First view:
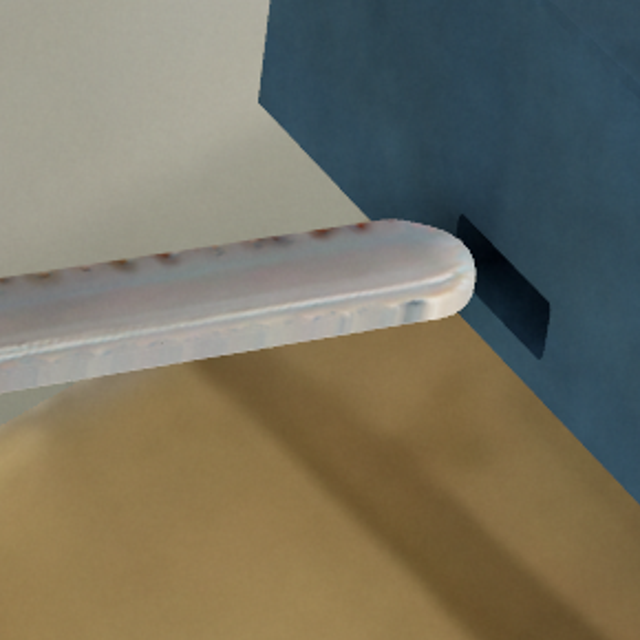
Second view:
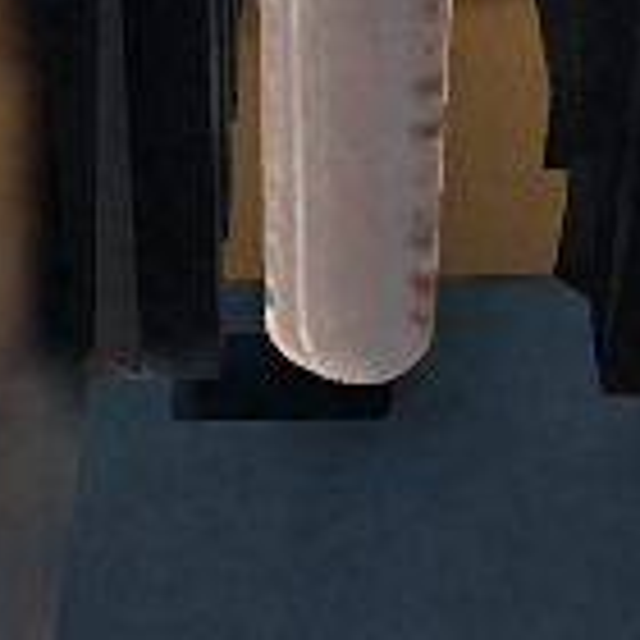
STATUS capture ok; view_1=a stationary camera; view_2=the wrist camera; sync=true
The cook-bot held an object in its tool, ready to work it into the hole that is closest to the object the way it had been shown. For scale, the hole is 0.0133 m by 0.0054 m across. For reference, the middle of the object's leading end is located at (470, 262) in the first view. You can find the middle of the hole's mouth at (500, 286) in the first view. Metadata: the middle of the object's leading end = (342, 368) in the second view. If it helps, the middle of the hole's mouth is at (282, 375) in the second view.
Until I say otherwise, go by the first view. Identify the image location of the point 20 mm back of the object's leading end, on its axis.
(223, 302)
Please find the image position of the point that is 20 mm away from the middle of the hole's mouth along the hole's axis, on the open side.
(266, 344)
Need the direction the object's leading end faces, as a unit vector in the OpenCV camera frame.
[0.84, -0.14, 0.52]
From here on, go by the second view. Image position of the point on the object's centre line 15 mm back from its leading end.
(345, 200)
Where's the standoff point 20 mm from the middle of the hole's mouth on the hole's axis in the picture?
(234, 150)
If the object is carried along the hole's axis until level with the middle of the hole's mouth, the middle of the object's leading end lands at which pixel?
(343, 372)
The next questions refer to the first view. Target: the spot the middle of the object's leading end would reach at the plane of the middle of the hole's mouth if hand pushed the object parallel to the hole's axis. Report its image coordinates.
(474, 261)
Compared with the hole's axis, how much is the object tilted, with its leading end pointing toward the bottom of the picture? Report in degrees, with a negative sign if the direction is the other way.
4
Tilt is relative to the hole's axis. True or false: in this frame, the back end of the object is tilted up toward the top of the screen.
True
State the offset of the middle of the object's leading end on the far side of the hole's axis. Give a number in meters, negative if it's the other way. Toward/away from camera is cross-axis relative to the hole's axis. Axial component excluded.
0.0029
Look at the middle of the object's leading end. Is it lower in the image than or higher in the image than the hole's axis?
Higher
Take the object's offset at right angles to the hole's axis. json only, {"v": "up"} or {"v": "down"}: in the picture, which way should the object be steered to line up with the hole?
{"v": "down"}
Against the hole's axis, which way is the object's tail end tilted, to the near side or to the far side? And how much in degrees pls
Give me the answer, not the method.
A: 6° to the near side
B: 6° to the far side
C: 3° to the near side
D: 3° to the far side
B
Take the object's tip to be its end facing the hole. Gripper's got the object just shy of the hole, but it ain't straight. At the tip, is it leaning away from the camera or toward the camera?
Toward
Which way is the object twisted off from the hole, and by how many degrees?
Clockwise, 8°
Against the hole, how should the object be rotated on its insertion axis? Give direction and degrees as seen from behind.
Anticlockwise 8°
